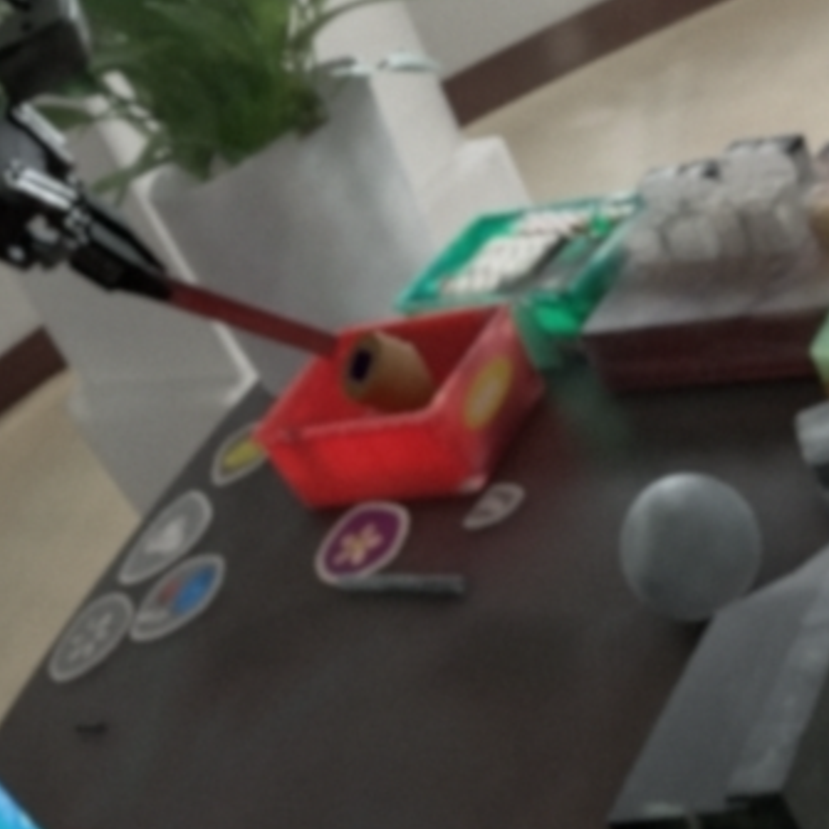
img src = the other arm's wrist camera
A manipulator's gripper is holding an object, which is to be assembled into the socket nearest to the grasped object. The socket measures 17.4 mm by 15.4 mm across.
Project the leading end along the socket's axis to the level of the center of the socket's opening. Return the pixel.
[360, 356]
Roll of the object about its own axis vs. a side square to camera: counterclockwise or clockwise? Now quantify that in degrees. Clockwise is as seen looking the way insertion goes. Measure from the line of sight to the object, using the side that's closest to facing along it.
Can't tell exactly from this view: somewhere between 29 degrees clockwise and 7 degrees counterclockwise. A closer look or another angle would help.
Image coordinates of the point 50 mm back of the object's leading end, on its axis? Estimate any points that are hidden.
[252, 318]
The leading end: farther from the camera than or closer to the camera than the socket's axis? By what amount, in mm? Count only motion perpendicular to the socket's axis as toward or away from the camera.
Unclear from this view: somewhere between 1.0 mm farther and 12.0 mm farther. A closer look or another angle would help.
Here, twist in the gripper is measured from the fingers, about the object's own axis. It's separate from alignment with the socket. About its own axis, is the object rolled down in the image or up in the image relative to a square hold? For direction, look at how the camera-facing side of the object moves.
Up
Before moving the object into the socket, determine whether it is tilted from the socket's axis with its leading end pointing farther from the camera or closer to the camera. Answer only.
Closer
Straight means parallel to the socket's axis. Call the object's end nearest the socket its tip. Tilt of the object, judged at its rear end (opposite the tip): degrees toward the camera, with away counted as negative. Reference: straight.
-4°
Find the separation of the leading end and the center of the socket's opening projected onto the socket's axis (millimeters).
19.9 mm
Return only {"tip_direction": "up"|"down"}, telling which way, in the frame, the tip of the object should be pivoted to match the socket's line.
{"tip_direction": "down"}
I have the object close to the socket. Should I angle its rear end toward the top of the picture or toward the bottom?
Top
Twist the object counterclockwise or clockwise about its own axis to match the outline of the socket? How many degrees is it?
Unclear from this view: somewhere between 30 degrees clockwise and 7 degrees counterclockwise. I'd look again from closer, or from another side.
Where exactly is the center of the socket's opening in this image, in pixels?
[360, 365]
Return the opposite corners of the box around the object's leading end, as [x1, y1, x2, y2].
[323, 330, 340, 360]
